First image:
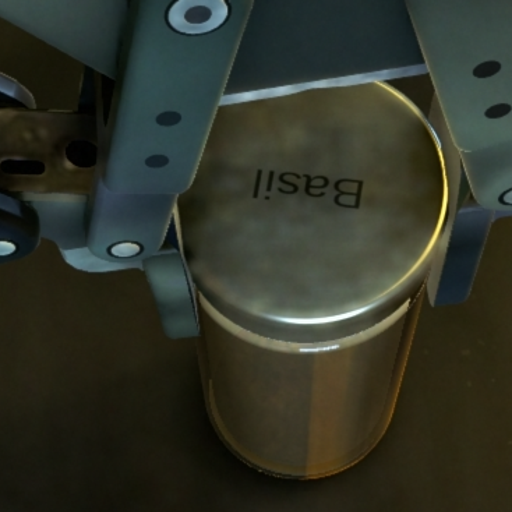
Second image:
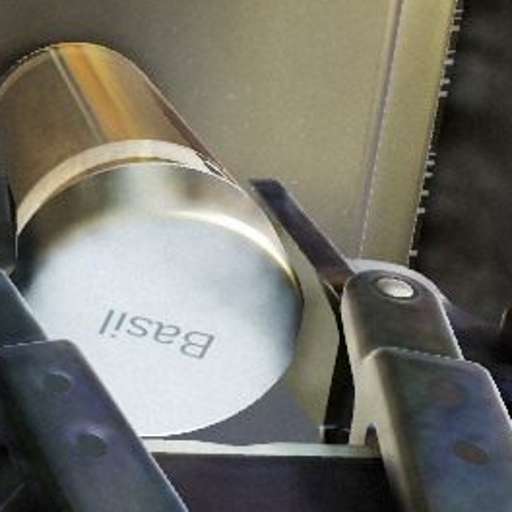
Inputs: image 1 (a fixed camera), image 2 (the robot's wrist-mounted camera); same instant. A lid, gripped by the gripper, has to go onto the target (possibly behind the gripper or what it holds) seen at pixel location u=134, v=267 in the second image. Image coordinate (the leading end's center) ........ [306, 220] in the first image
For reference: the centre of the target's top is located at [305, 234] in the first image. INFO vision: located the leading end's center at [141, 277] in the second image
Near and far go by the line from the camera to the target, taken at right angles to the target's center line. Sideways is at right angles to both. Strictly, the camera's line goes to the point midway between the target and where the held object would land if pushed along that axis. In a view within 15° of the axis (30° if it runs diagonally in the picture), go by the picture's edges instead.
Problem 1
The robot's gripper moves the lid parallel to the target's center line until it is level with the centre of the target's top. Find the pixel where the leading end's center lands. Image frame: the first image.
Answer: [306, 232]
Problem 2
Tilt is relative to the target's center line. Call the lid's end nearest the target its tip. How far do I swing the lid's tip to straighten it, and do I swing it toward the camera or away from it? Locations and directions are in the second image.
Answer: 8°, away from the camera
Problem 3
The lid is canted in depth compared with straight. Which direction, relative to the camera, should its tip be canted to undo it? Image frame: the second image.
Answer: Away from the camera
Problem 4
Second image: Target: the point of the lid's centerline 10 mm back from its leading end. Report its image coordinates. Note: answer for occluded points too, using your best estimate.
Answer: [151, 317]
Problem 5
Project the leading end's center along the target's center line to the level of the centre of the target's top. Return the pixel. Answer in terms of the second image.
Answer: [135, 265]
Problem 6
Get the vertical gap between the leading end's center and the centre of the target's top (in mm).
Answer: 4.2 mm
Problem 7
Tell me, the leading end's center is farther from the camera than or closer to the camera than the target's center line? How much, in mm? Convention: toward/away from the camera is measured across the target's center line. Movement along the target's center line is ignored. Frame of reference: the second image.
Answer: closer, 0.2 mm
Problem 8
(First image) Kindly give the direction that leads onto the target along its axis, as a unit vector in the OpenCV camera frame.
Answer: [0.17, 0.37, 0.91]
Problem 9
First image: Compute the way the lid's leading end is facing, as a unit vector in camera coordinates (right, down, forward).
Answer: [0.20, 0.20, 0.96]
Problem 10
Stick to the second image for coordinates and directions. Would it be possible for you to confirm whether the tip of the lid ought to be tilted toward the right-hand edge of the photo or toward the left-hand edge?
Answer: It ought to be tilted toward the left-hand edge.
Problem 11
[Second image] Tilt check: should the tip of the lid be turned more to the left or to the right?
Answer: left
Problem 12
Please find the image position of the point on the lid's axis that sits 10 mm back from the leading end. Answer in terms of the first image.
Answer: [307, 198]
